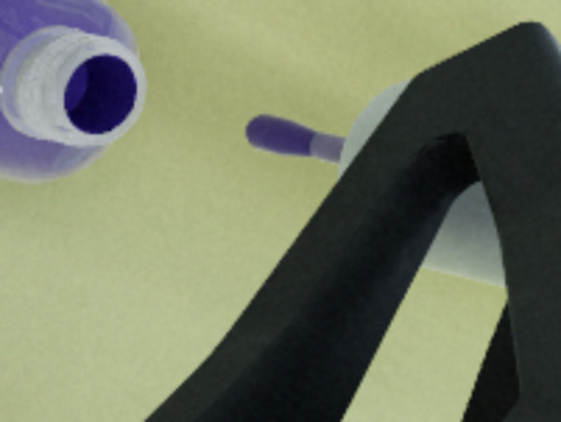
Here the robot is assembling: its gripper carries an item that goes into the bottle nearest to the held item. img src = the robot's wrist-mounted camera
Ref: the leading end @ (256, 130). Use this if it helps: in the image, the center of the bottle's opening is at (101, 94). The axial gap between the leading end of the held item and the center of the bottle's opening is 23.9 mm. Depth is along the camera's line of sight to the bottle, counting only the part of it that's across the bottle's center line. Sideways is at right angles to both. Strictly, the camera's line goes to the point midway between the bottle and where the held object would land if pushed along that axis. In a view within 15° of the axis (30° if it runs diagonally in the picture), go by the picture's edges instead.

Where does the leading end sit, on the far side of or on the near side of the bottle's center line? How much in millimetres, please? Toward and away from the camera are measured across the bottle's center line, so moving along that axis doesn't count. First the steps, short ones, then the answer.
Leading end at (256, 130), bottle at (101, 94)
Gap along the axis ≈ 23.9 mm
Pushed straight in, it lands at (148, 103)
Its miss has a component of 48.0 px to the far side
Scale that way ≈ 7.48 px/mm
Offset = 48.0 / 7.48 = 6.4 mm
=> Far side, 6.4 mm
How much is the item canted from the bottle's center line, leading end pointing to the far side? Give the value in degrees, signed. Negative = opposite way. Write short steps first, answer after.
Leading end at (256, 130)
10 mm back along its center line: (307, 142)
If it were straight, that would be at (307, 142)
The difference has a component of 0.0 px to the near side
At about 7.74 px/mm, that's 0.0 / 7.74 = 0.0 mm
Its rear end leans asin(0.0 / 10) = 0° that way
=> 0
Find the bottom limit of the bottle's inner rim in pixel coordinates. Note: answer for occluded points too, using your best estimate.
(89, 132)
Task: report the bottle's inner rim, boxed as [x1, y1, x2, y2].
[65, 55, 136, 133]
